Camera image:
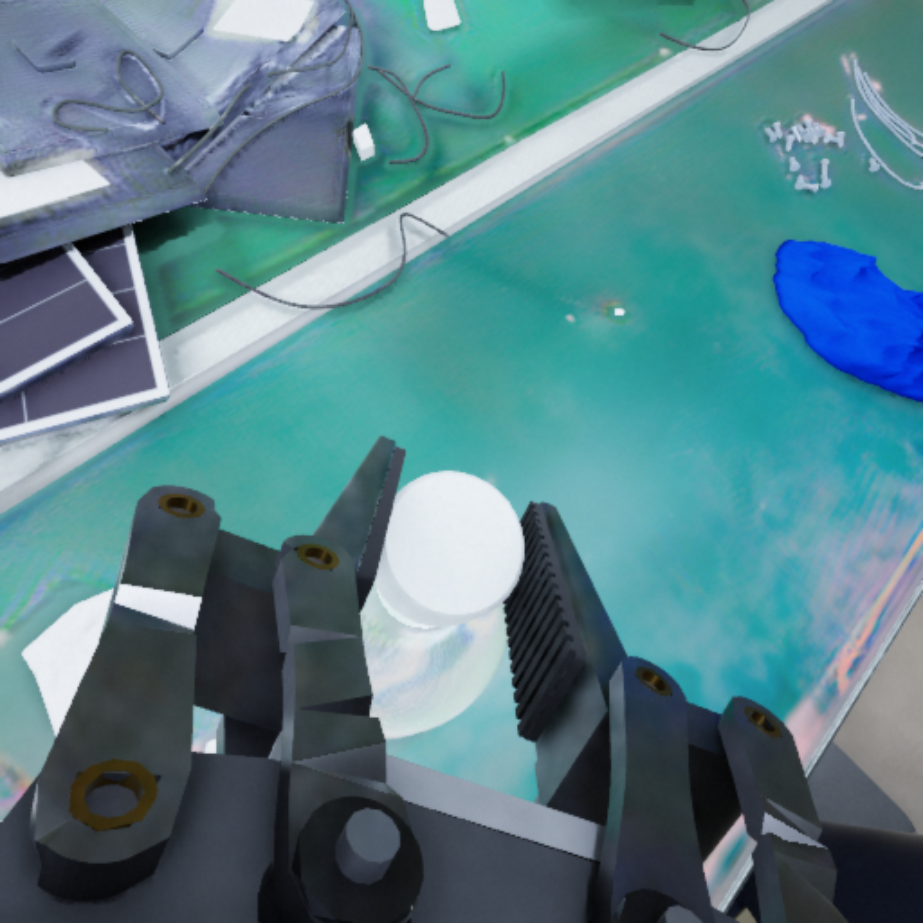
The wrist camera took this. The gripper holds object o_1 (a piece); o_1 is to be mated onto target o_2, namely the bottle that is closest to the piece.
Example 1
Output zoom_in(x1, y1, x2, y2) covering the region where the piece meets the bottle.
zoom_in(350, 450, 600, 700)
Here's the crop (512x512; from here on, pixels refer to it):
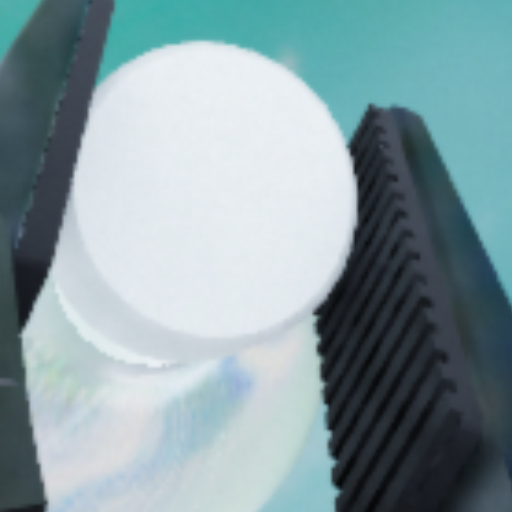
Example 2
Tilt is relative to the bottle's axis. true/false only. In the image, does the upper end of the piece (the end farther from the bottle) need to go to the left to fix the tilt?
true
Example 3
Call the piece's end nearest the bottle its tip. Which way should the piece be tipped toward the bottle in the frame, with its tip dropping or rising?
dropping
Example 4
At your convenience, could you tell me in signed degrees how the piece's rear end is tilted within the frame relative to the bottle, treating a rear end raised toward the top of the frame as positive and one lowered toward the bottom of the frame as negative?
-7°
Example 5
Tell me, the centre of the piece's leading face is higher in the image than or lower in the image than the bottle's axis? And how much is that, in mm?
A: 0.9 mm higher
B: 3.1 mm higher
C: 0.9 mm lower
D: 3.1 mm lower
D
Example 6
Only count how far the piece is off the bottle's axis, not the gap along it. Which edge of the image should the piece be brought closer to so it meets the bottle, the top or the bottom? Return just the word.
top
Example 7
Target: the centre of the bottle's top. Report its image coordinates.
x=153, y=264
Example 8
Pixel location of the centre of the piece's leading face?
x=181, y=212
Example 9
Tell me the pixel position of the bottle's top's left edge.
x=52, y=260
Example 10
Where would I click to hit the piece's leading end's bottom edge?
x=174, y=362
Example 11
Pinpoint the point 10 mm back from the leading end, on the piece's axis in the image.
x=201, y=199
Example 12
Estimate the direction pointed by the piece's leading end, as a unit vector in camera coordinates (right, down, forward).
[-0.26, 0.29, 0.92]
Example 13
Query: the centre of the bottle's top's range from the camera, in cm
19.6 cm
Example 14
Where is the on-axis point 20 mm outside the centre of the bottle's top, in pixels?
x=168, y=227
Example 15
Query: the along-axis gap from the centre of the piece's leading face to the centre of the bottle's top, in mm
37.7
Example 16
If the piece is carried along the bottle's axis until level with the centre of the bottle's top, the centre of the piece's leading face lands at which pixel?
x=150, y=284
